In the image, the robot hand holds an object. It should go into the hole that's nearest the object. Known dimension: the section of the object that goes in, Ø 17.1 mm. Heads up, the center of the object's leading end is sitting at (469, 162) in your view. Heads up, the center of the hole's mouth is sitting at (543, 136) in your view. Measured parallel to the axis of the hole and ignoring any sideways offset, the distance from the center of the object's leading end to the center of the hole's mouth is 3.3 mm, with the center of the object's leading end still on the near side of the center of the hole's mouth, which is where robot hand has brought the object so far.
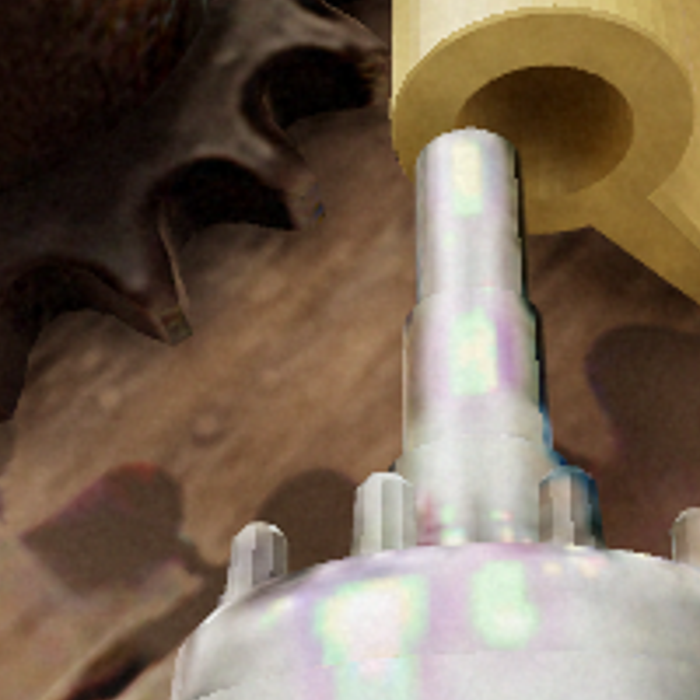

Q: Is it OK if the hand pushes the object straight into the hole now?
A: Not yet. Move the object 8.0 mm right. Then slide it straight in.
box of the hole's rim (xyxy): [452, 64, 634, 198]
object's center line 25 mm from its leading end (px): (475, 361)
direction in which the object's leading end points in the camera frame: [-0.03, -0.91, 0.42]
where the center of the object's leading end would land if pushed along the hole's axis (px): (468, 138)
